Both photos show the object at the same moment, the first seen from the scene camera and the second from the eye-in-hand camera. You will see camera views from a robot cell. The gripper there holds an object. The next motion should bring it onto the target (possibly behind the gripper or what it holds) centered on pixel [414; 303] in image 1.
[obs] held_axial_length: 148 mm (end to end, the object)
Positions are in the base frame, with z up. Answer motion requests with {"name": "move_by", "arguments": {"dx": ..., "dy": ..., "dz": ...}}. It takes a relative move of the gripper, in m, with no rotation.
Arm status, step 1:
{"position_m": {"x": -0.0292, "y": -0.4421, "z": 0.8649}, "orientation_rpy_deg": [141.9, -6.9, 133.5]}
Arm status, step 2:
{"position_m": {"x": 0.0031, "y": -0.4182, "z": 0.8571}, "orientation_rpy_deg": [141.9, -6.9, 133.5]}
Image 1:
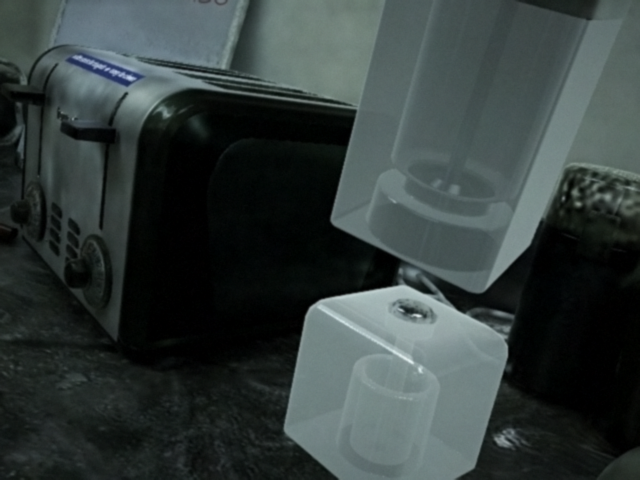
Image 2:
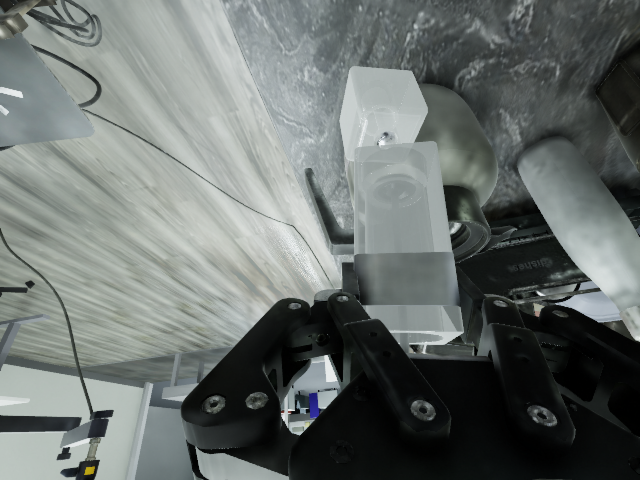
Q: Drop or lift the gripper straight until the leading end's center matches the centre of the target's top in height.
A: {"name": "move_by", "arguments": {"dx": 0.0000, "dy": 0.0000, "dz": -0.0224}}
